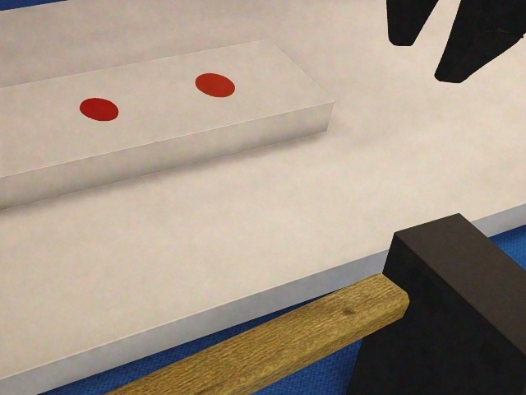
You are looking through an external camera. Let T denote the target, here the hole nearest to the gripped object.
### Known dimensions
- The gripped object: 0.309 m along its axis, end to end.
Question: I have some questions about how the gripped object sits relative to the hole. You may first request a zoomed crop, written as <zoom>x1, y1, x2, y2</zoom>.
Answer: <zoom>170, 95, 470, 395</zoom>
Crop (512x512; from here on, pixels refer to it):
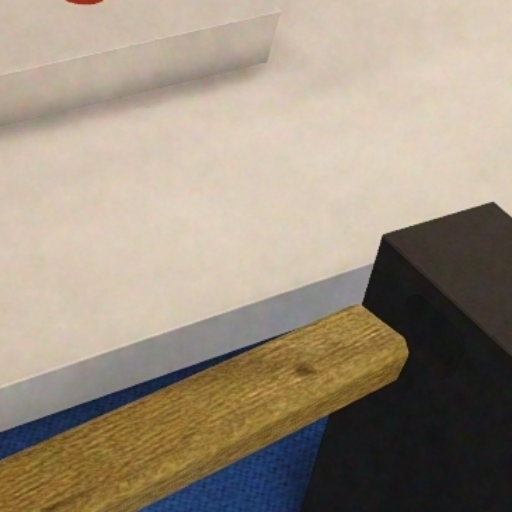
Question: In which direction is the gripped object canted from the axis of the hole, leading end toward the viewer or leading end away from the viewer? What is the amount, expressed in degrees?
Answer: Away, 8°
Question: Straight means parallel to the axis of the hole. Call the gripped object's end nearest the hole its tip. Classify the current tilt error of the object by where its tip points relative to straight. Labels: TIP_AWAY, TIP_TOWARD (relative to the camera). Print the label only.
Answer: TIP_AWAY
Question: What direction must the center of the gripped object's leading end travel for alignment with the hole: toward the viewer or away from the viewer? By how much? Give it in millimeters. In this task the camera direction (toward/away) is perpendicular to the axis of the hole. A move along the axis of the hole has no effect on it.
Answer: Toward, 2 mm
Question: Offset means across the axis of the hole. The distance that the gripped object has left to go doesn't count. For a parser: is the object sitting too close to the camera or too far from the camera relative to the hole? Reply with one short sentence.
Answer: It is too far from the camera.
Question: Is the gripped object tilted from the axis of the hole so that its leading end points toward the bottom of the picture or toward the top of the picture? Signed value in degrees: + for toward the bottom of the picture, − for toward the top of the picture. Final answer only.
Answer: -5
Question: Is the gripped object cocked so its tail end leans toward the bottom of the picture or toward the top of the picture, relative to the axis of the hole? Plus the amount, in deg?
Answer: Down, 5°
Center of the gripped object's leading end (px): (375, 341)
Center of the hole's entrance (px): (430, 337)
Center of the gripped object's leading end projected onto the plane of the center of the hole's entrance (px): (419, 326)
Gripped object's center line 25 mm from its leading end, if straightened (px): (276, 374)
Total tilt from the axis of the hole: 9°
